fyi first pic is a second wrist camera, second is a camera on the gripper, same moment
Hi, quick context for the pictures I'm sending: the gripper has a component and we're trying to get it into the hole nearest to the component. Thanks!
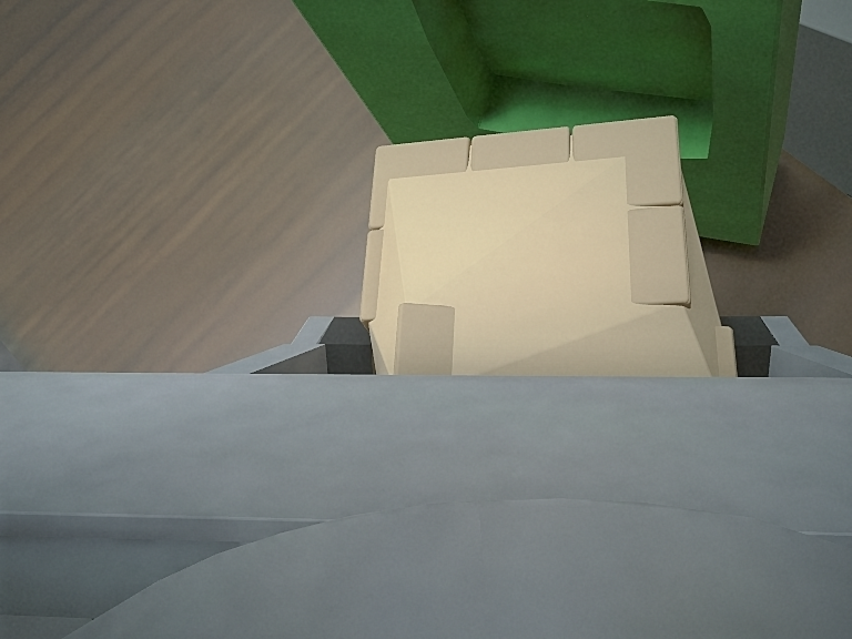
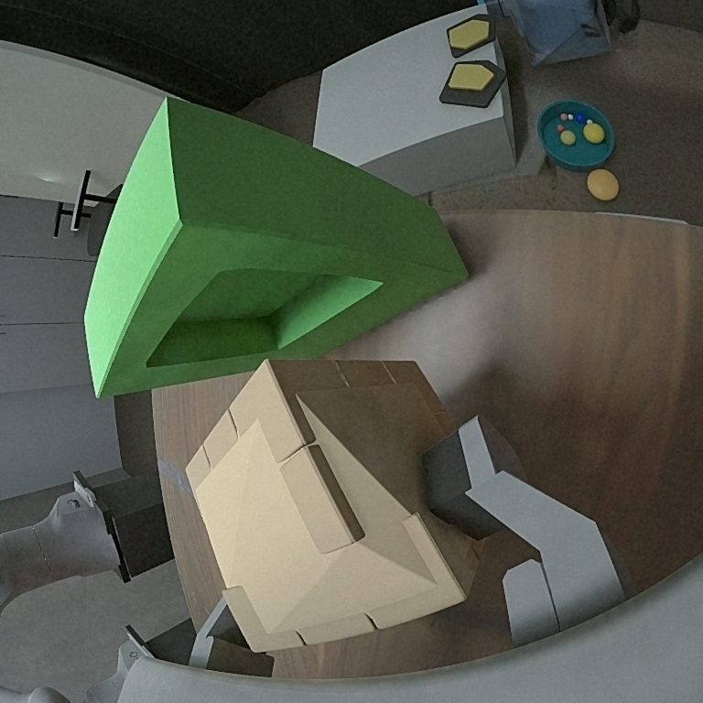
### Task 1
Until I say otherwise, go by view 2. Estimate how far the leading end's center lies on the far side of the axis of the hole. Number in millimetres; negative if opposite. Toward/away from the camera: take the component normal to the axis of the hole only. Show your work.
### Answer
View 2: leading end at [299, 416], hole at [259, 324]
View 1: leading end at [540, 209], hole at [568, 79]
Let g be the gap along the axis, d the offset away from view 2's camera, and s the offset to the right in view 2
s ≈ 2.4 mm
In view 2 it looks 28.1 mm out along the axis: 0.95 g + 0.31 d = 28.1
In view 1 it looks 2.0 mm across the axis (right is positive): -0.54 d + 0.84 s = 2.0
Solving: g = 29.6 mm, d = 0.0 mm
Answer: 0.0
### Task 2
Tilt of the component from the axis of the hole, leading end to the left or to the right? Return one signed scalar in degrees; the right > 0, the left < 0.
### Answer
-5
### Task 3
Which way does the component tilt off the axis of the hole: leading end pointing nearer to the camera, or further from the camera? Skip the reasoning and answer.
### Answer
further
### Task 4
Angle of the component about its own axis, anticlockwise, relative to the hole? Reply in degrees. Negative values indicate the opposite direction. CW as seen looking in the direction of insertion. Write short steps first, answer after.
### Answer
Across its leading end, its midline runs from [213, 426] to [359, 407]
Matched to the hole, that would run from [212, 428] to [361, 406]
So it's rolled about 2° clockwise
Answer: -2
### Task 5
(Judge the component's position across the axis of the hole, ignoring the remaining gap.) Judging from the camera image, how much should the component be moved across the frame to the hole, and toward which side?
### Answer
2.4 mm toward the left
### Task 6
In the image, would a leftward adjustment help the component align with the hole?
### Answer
Yes
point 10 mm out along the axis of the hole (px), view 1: [556, 120]
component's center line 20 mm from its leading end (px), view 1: [539, 296]
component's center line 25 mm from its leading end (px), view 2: [337, 495]
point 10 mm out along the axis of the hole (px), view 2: [269, 355]
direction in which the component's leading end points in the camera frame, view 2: [-0.45, -0.79, 0.42]
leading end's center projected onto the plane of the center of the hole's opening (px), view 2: [267, 322]
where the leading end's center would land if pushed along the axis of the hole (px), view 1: [576, 84]
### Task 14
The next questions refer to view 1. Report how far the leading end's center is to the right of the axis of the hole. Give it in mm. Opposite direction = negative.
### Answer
2.0
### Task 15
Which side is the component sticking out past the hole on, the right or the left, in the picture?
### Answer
right
